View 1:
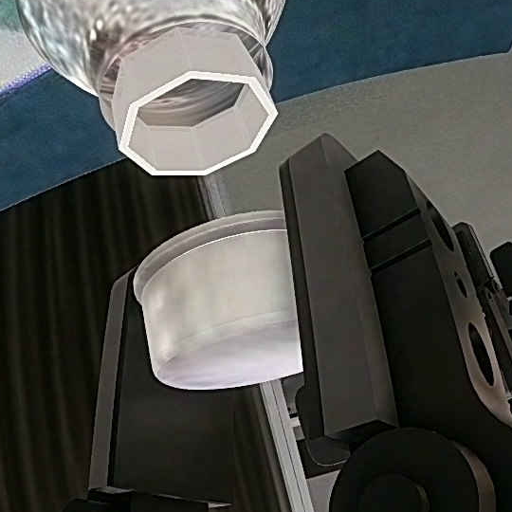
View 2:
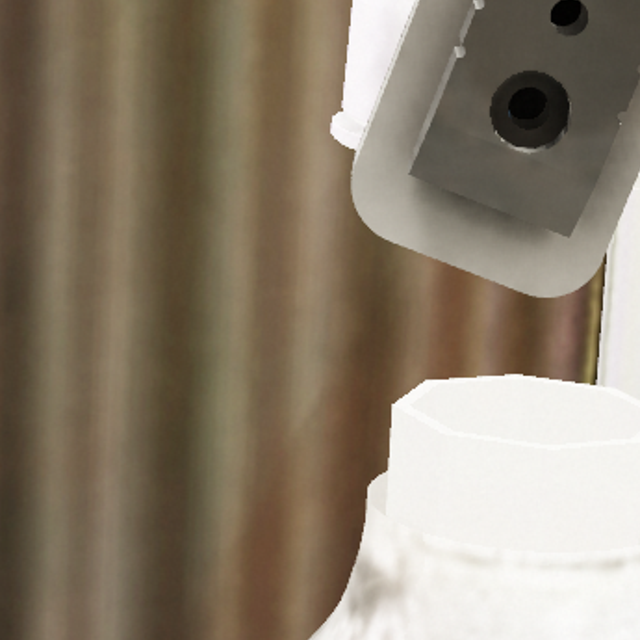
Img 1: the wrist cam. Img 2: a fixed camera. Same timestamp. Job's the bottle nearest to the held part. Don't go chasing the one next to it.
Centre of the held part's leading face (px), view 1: (241, 270)
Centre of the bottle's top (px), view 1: (198, 129)
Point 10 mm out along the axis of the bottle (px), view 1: (213, 179)
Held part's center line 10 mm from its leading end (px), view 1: (256, 334)
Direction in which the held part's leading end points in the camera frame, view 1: [-0.19, -0.91, 0.36]
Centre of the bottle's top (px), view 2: (533, 409)
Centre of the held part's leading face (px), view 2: (502, 154)
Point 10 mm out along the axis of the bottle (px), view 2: (541, 304)
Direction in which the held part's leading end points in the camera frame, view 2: [-0.13, 0.96, 0.25]
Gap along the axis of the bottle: 23.0 mm
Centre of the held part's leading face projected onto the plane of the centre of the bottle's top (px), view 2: (485, 398)
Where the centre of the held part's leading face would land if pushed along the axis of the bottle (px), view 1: (206, 148)
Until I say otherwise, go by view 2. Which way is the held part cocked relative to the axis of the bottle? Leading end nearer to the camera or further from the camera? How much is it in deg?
1° nearer
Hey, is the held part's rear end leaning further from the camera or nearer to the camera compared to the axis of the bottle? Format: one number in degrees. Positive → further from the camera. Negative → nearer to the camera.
+1
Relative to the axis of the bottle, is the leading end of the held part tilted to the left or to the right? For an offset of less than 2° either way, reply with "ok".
Left
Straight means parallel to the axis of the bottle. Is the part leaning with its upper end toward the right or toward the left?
Its upper end is leaning toward the right.
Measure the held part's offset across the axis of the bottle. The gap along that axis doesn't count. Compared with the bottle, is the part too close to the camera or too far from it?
Too far
